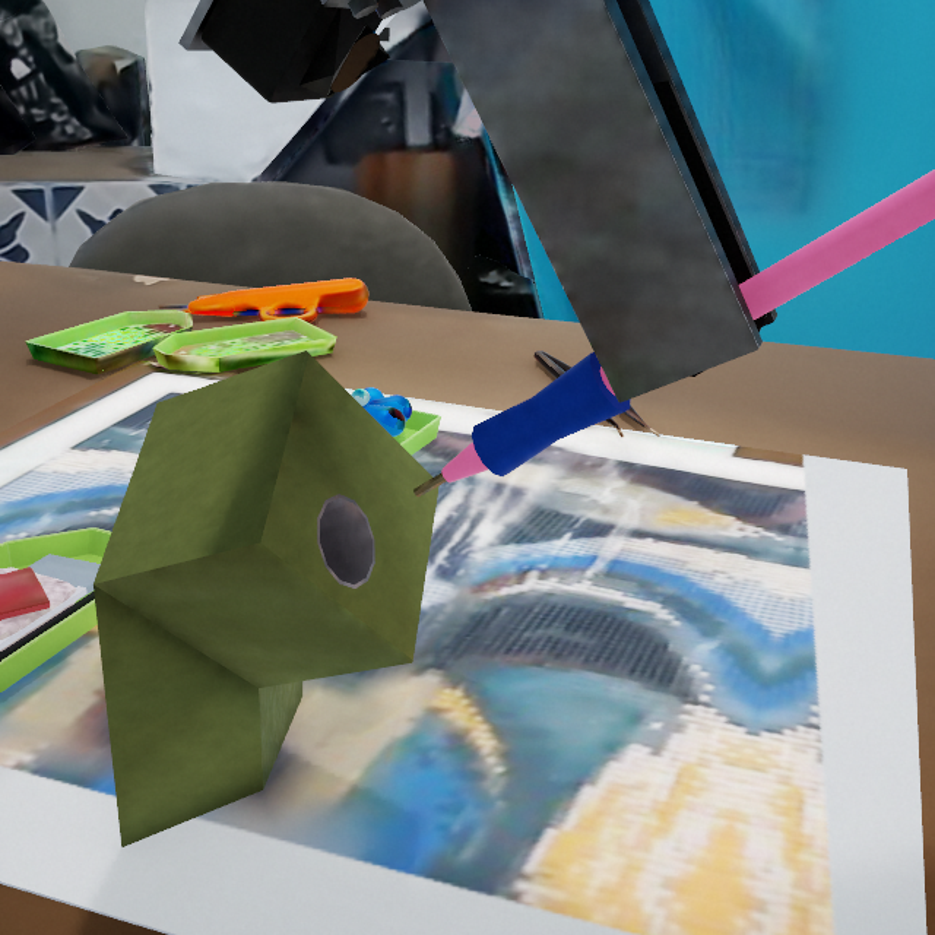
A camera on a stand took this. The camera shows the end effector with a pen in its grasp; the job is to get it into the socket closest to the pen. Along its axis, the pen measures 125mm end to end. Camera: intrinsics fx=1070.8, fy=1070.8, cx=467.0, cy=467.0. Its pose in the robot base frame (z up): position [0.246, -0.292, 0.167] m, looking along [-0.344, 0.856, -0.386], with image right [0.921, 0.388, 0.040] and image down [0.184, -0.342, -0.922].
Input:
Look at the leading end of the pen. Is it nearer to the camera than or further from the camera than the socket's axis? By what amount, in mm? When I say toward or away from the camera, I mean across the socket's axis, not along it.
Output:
further, 8 mm
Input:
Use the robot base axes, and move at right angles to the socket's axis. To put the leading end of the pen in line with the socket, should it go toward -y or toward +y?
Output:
-y
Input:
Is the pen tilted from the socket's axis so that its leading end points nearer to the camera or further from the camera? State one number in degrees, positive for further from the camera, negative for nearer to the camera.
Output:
3
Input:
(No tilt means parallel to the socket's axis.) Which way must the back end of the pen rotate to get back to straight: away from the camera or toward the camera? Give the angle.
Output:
Away from the camera, 3°
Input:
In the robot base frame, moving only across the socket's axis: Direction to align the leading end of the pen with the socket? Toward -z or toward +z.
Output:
-z
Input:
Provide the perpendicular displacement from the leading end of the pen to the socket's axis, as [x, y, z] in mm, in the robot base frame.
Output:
[1.6, -8.8, -3.3]
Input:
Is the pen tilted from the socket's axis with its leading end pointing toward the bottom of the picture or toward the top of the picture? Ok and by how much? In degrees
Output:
down, 13°
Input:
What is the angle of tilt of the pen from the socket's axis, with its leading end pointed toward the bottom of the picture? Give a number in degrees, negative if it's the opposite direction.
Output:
13
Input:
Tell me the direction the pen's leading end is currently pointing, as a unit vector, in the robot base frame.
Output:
[-0.78, -0.01, -0.62]
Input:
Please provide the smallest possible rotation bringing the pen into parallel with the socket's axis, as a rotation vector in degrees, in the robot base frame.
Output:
[0, 13, 0]
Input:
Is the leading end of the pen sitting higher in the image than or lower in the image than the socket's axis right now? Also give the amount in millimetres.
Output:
higher, 6 mm
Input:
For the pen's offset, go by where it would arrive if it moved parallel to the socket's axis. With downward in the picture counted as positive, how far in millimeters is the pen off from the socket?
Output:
-6 mm
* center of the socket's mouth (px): [347, 541]
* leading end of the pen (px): [417, 492]
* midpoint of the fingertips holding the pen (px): [697, 353]
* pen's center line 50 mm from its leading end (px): [629, 370]
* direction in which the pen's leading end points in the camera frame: [-0.75, 0.43, 0.50]
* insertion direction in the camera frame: [-0.85, 0.22, 0.47]
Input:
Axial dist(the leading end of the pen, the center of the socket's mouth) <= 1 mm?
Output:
no
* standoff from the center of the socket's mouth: 13 mm
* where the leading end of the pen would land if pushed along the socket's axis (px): [361, 506]
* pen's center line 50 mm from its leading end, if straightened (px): [658, 430]
